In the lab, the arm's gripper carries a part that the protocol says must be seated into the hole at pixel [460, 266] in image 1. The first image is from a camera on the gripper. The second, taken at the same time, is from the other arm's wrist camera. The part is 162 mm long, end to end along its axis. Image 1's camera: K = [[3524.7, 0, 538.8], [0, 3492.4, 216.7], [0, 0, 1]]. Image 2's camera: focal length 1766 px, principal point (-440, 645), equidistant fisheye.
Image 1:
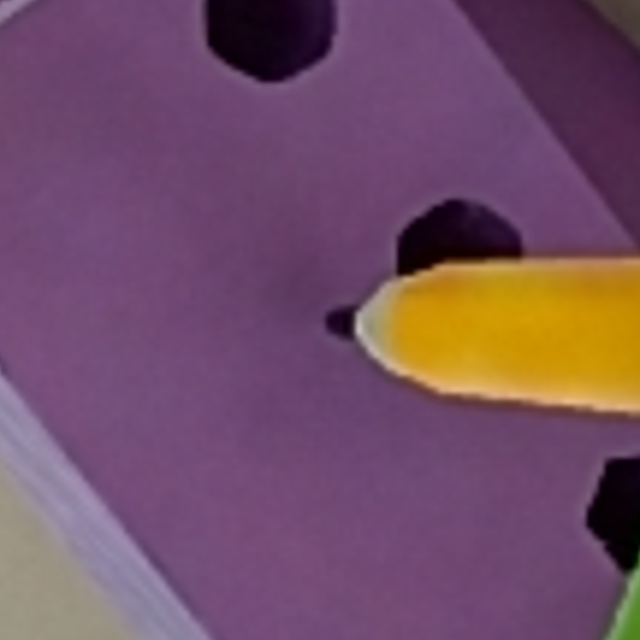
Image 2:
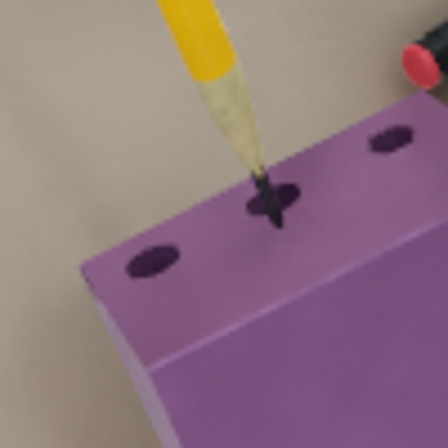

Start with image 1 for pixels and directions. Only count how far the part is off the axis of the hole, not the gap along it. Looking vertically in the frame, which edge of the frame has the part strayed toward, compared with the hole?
The bottom edge

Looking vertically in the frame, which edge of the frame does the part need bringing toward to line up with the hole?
The top edge

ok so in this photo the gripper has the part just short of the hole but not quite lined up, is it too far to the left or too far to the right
too far to the left
